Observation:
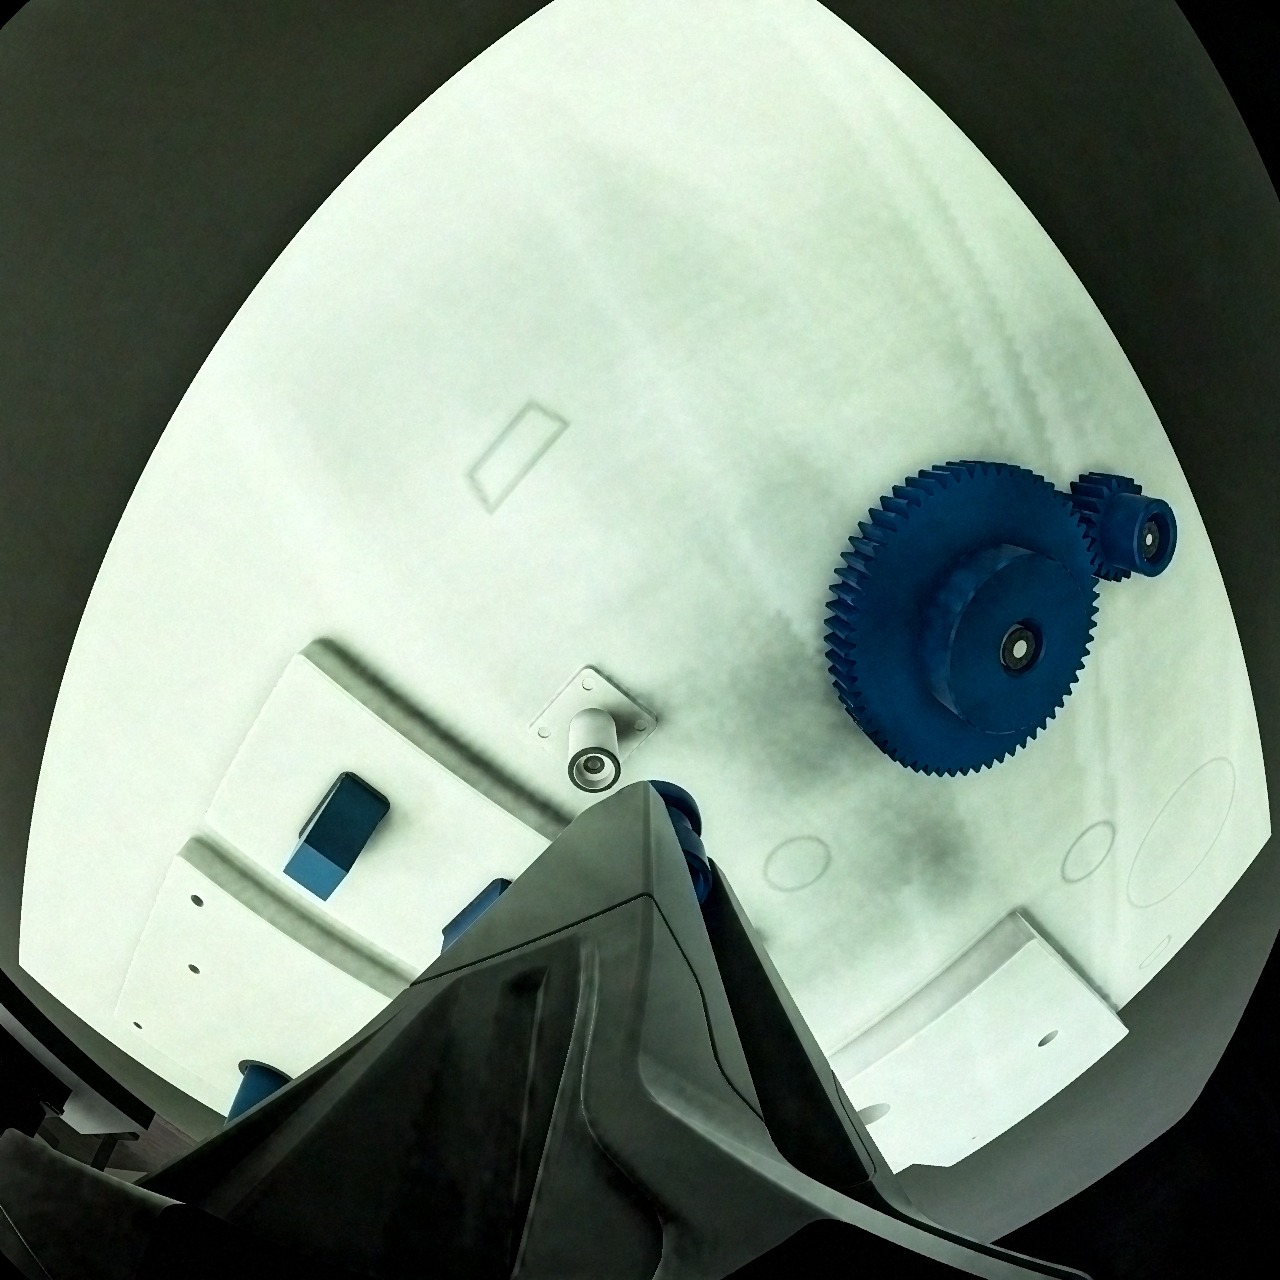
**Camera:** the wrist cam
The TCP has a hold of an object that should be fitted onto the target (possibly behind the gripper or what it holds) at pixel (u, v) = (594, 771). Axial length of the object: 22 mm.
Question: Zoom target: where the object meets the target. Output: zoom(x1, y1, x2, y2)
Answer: zoom(460, 630, 740, 910)
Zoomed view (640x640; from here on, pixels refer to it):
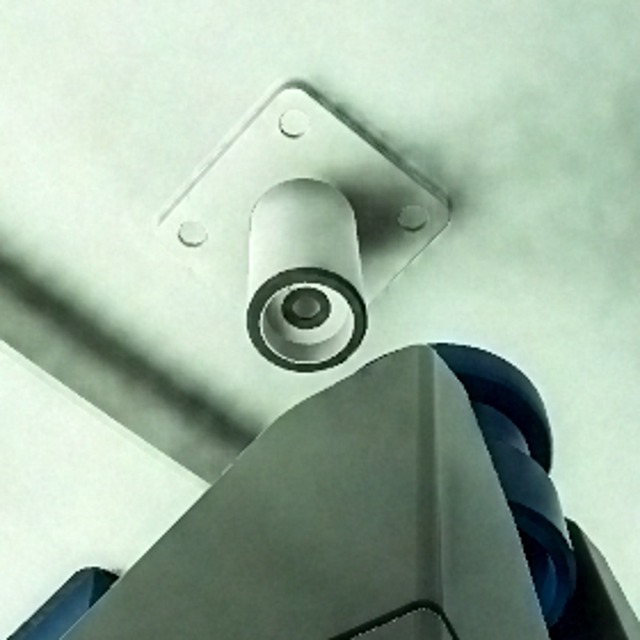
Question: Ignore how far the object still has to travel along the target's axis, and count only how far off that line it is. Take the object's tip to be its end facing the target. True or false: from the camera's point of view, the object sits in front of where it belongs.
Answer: False
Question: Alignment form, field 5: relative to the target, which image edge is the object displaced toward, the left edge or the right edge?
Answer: Right edge
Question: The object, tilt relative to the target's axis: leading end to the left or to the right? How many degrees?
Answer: 1.2 deg right
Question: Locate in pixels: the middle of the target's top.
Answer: (307, 324)
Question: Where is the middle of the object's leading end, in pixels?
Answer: (434, 434)
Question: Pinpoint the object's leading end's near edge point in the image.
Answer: (425, 338)
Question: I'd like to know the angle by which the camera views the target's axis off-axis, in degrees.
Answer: 29.9
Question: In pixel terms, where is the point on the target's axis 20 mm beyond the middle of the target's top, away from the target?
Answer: (315, 497)
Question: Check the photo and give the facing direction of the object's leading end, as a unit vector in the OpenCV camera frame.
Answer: [-0.07, -0.32, 0.94]
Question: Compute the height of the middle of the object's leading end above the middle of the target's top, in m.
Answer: 0.0095
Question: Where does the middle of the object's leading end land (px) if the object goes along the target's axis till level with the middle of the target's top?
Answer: (420, 358)
